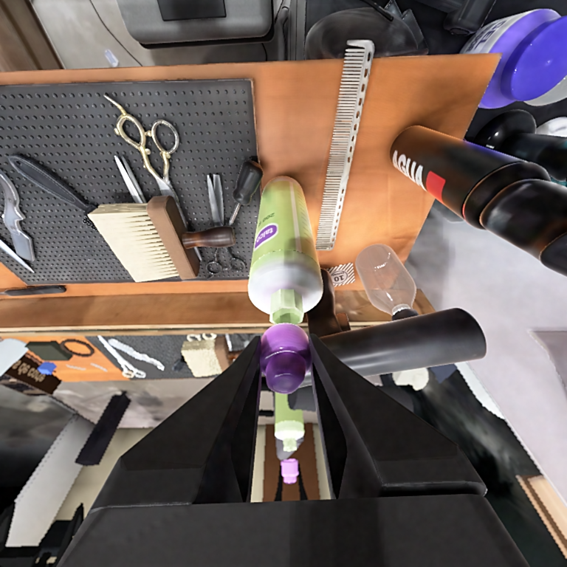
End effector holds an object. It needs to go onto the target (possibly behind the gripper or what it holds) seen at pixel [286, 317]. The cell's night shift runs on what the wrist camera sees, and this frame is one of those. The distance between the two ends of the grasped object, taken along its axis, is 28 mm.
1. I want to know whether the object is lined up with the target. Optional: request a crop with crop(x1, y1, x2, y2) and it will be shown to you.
crop(220, 280, 360, 420)
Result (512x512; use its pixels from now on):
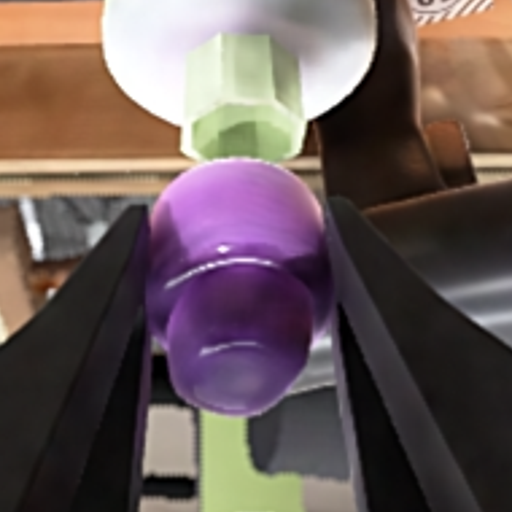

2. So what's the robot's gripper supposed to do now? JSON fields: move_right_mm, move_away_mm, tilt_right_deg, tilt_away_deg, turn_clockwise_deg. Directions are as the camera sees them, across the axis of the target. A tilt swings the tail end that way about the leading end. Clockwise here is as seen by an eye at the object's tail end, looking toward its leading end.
{"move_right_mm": 1.5, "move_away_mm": -1.7, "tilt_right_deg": -1, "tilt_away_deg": 17, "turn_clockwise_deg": 0}

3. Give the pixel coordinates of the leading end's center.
[235, 224]

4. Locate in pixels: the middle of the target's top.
[242, 137]

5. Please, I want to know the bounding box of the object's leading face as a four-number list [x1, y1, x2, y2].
[149, 154, 321, 288]

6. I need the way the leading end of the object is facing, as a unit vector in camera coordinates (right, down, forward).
[-0.03, -0.45, 0.89]

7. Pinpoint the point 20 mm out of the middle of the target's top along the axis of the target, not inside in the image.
[246, 241]

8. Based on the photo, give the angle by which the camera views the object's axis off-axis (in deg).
42°

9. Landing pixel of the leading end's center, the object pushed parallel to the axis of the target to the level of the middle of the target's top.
[234, 143]
